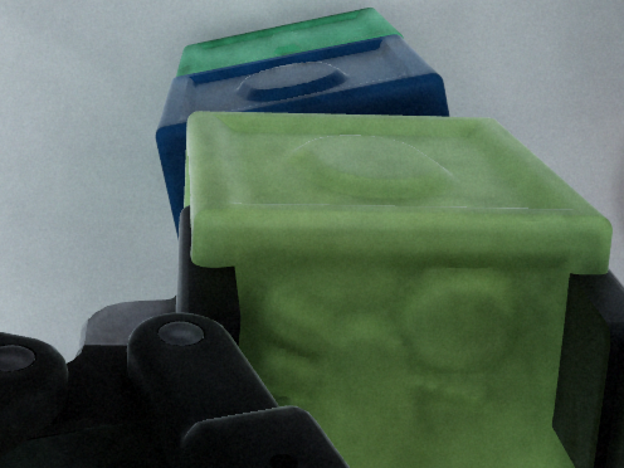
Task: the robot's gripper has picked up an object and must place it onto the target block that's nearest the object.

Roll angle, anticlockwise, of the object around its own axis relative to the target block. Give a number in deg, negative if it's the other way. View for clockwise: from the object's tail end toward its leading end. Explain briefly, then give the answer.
Across its leading end, its midline runs from (180, 254) to (483, 261)
Matched to the target block, that would run from (183, 288) to (482, 227)
So it's rolled about 14° clockwise
Final answer: -14

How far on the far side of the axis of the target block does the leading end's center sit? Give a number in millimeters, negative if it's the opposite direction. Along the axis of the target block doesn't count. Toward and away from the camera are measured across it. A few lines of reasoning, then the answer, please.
Leading end at (332, 257), target block at (324, 242)
Gap along the axis ≈ 8.6 mm
Pushed straight on, it lands at (328, 242)
Its miss has a component of 1.3 px further from the camera
Scale that way ≈ 5.12 px/mm
Offset = 1.3 / 5.12 = 0.3 mm
Final answer: 0.3

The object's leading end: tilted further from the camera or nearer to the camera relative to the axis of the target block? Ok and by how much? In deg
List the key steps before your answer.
Leading end at (332, 257)
50 mm back along its center line: (386, 395)
If it were straight, that would be at (363, 382)
The difference has a component of 17.8 px further from the camera
At about 6.9 px/mm, that's 17.8 / 6.9 = 2.6 mm
Its tail end leans asin(2.6 / 50) = 3° that way, so its leading end points nearer to the camera
Final answer: 3° nearer

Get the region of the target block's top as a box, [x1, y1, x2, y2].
[152, 72, 491, 400]
